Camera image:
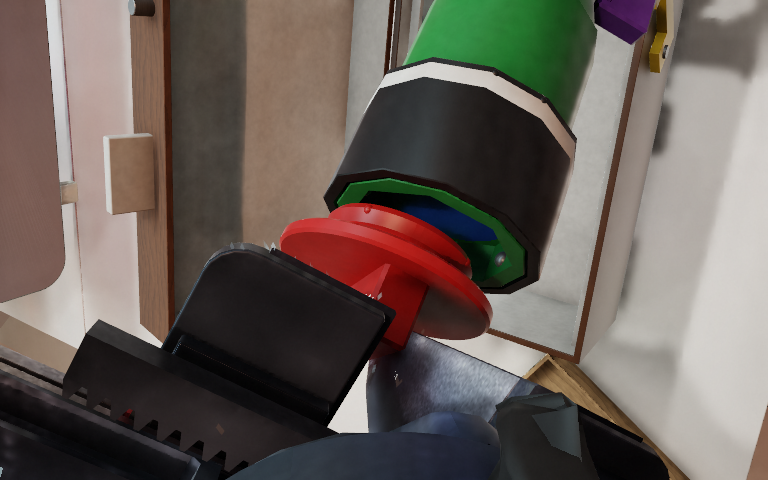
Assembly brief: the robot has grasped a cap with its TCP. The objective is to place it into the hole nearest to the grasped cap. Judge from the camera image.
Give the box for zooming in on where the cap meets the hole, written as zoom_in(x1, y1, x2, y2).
zoom_in(250, 60, 590, 400)
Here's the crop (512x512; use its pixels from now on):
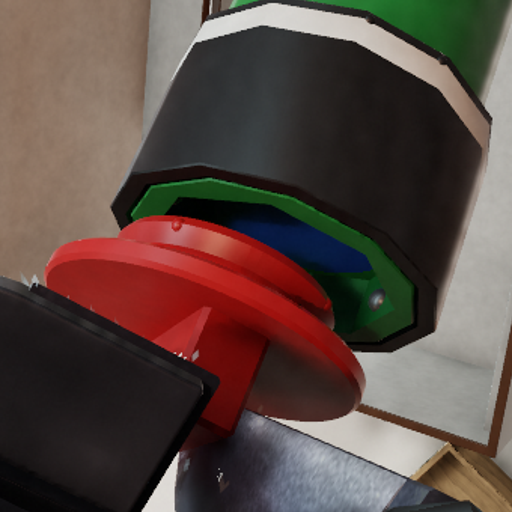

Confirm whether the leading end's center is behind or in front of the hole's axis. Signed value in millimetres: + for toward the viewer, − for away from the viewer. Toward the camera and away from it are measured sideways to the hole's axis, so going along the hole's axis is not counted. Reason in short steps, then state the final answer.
Leading end at [226, 277], hole at [268, 269]
Gap along the axis ≈ 4.8 mm
Pushed straight in, it lands at [236, 254]
Its miss has a component of 1.3 px toward the viewer
Scale that way ≈ 2.39 px/mm
Offset = 1.3 / 2.39 = 0.5 mm
=> 0.5

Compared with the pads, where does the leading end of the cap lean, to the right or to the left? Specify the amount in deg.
0 deg

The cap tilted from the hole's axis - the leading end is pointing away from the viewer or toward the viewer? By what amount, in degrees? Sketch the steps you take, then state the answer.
Leading end at [226, 277]
10 mm back along its center line: [205, 326]
If it were straight, that would be at [206, 326]
The difference has a component of 0.6 px away from the viewer
At about 2.07 px/mm, that's 0.6 / 2.07 = 0.3 mm
Its tail end leans asin(0.3 / 10) = 2° that way, so its leading end points toward the viewer
=> 2 deg toward

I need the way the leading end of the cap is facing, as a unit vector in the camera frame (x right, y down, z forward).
[0.37, -0.85, 0.37]

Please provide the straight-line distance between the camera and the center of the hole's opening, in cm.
18.5 cm

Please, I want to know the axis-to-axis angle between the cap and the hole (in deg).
2
